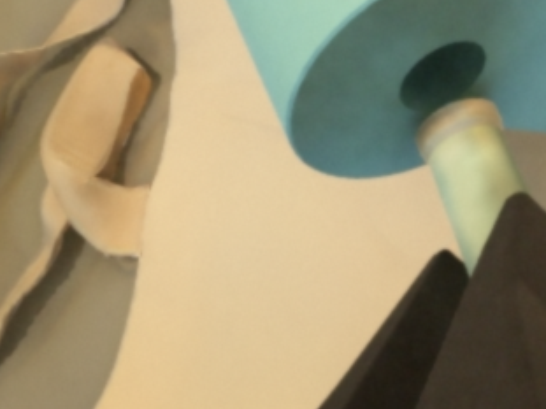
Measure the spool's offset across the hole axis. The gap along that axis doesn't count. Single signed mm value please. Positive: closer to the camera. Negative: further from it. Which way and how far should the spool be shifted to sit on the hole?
12.6

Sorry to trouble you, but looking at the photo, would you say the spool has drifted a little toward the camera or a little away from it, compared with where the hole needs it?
away

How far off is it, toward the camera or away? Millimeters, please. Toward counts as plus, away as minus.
-12.6 mm

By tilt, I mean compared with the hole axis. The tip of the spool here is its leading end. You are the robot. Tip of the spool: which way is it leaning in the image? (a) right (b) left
a

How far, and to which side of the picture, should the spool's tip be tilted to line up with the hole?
9.3° to the left

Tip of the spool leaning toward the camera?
Yes

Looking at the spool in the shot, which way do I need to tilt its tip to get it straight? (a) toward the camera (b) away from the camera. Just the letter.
b

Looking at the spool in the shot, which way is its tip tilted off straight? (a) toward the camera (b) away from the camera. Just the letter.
a
